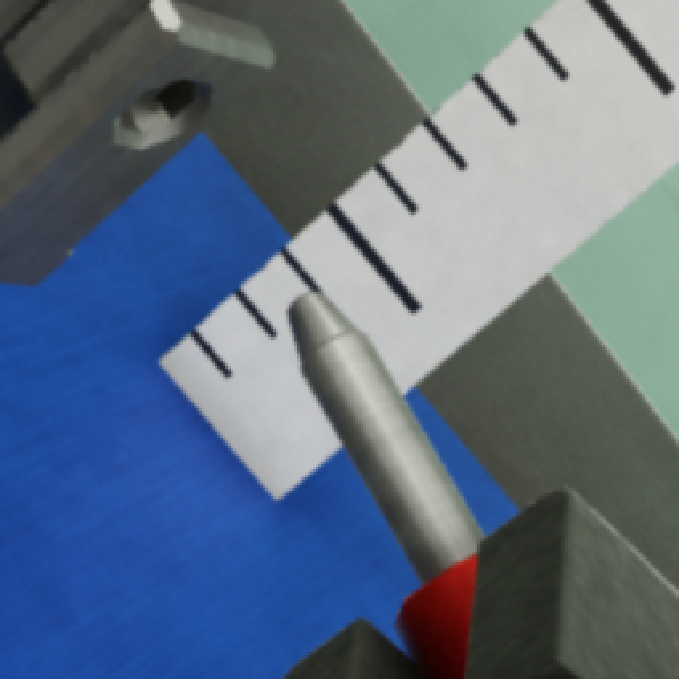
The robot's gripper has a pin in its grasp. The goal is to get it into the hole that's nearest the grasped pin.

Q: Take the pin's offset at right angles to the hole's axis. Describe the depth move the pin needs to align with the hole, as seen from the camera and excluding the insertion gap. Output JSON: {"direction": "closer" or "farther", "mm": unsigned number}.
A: {"direction": "closer", "mm": 3.0}
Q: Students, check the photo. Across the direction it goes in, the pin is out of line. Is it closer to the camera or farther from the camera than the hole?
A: Farther
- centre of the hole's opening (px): (162, 112)
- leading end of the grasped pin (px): (303, 300)
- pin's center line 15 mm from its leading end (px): (413, 490)
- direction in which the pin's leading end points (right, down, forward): [-0.50, -0.83, 0.22]
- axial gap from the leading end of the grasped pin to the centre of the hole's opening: 0.0152 m
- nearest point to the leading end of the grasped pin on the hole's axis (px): (271, 298)
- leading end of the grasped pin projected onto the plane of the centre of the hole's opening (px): (196, 118)
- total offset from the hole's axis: 0.0035 m
